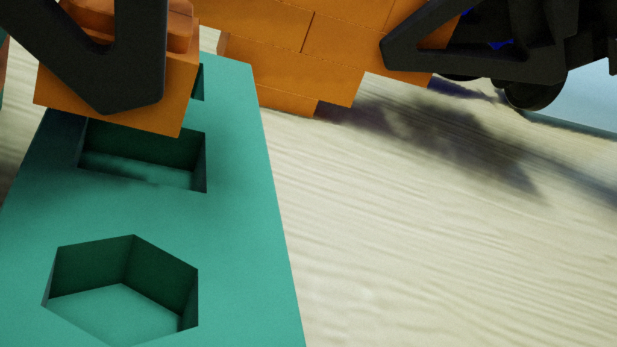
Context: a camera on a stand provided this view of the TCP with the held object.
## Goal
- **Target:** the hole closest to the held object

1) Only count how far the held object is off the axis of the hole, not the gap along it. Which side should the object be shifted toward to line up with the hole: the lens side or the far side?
the far side
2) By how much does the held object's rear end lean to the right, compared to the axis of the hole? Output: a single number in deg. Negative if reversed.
1
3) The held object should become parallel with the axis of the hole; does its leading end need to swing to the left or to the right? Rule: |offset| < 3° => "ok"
ok
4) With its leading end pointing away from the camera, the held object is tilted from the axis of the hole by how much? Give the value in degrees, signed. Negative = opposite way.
0
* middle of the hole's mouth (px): [145, 147]
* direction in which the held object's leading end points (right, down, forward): [-0.35, 0.81, 0.46]
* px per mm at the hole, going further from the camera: 1.9
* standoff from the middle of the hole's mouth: 15.8 mm
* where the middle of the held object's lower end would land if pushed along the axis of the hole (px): [104, 145]
